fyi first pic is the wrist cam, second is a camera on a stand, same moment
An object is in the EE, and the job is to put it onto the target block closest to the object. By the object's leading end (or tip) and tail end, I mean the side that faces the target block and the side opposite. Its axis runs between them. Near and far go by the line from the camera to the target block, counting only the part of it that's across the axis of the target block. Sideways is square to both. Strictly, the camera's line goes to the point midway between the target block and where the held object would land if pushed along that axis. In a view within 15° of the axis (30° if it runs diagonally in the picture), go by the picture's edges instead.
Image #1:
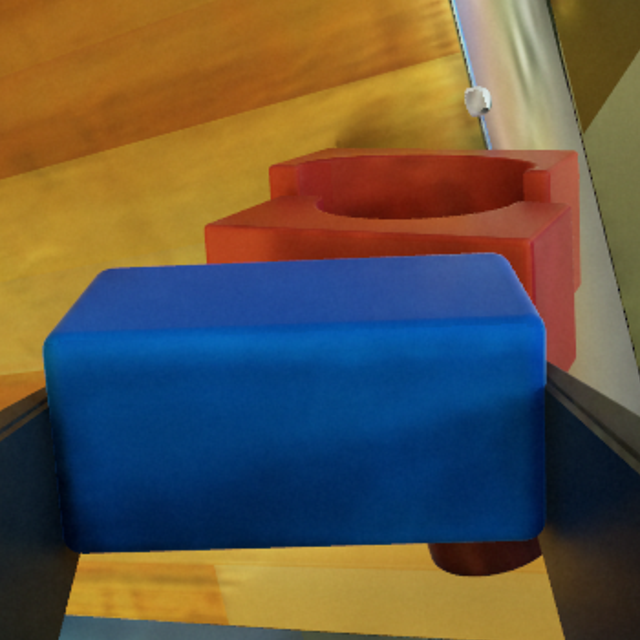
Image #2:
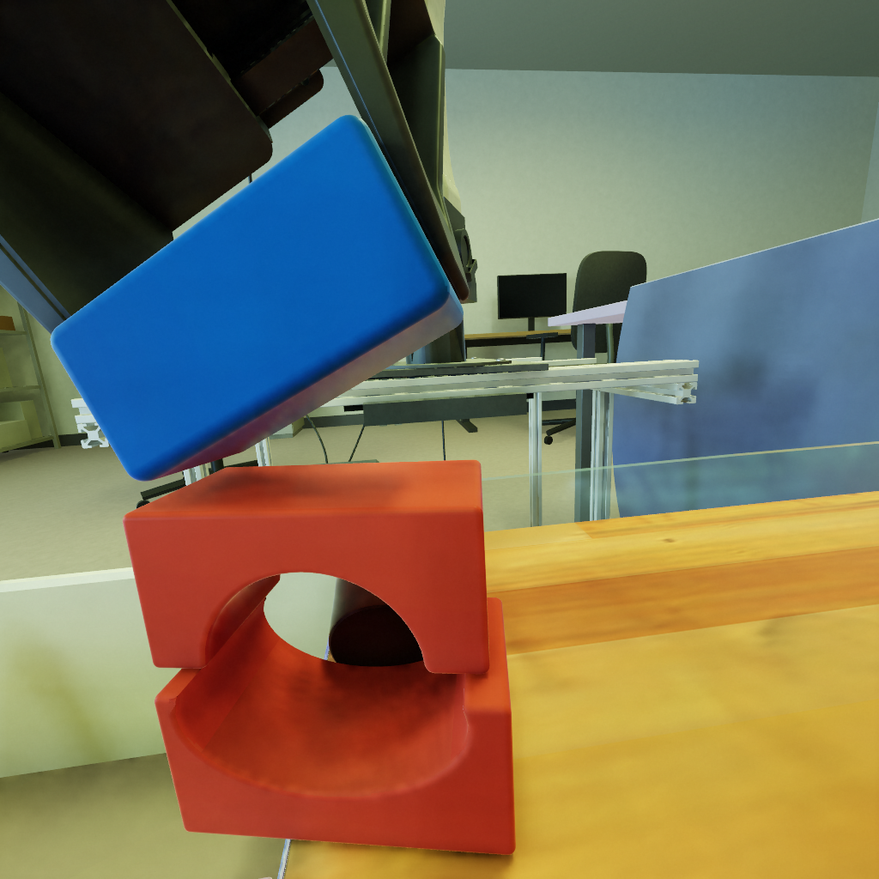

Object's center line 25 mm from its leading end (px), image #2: (248, 273)
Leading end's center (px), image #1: (305, 348)
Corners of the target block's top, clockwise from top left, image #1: (199, 222), (532, 239), (539, 430), (211, 381)
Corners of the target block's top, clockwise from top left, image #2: (115, 514), (224, 465), (481, 457), (484, 508)
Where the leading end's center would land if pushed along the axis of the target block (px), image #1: (351, 316)

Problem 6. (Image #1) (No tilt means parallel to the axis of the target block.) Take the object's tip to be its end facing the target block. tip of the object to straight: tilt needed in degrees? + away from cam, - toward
-19.2°

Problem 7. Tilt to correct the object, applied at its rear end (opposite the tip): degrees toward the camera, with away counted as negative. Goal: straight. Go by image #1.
-19.2°
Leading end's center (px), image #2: (318, 396)
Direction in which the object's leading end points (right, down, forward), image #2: [0.48, 0.87, 0.08]
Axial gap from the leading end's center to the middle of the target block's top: 16.5 mm

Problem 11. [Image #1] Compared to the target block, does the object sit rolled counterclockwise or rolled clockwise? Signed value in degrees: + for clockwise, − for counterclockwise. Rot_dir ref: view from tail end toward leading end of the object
1.7

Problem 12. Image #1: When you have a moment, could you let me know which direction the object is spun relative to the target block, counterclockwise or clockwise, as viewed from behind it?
Clockwise

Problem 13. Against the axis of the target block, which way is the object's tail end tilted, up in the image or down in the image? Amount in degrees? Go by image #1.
Down, 18.4°

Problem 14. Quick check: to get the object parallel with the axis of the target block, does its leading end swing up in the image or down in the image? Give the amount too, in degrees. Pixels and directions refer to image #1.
Down, 18.4°
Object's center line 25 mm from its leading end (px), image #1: (299, 431)
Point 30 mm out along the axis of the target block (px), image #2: (306, 321)

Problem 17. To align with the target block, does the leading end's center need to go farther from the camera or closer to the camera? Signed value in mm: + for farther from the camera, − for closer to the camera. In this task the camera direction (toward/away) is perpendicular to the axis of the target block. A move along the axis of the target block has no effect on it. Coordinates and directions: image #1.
-0.4

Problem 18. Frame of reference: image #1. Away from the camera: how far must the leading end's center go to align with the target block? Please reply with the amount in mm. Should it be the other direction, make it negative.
-0.4
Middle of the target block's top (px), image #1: (355, 317)
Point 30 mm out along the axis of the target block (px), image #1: (264, 383)
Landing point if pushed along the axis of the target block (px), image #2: (328, 482)
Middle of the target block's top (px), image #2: (325, 481)

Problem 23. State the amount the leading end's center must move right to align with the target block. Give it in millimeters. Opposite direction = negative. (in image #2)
-0.6
